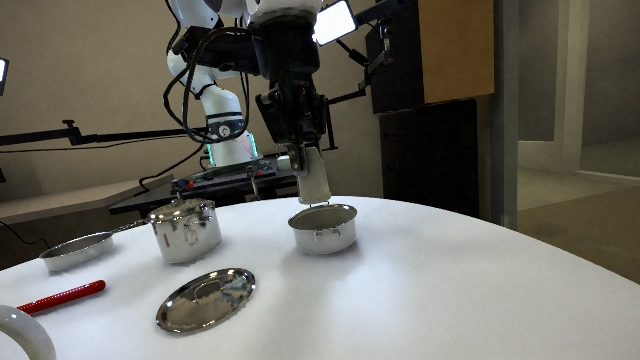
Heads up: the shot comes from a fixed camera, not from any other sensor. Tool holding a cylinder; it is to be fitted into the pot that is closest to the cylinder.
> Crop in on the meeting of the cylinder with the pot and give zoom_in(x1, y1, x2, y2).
zoom_in(250, 100, 380, 230)
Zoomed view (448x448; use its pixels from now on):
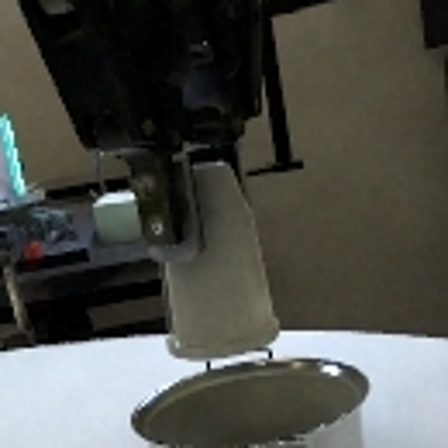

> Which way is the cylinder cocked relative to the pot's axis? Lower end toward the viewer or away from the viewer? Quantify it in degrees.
0°

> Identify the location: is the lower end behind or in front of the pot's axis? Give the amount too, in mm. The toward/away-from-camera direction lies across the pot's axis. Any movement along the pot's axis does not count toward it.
Unclear from this view: probably between 14 mm in front and 4 mm behind. A closer look or another angle would help.
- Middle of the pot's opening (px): (249, 397)
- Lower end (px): (224, 342)
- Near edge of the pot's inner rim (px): (258, 442)
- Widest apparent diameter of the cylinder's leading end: 114 px
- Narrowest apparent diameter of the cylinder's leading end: 32 px
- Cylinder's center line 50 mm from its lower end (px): (203, 220)
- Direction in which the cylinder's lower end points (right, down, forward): [0.16, 0.97, 0.21]
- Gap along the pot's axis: 27 mm
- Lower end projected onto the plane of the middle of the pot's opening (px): (235, 405)
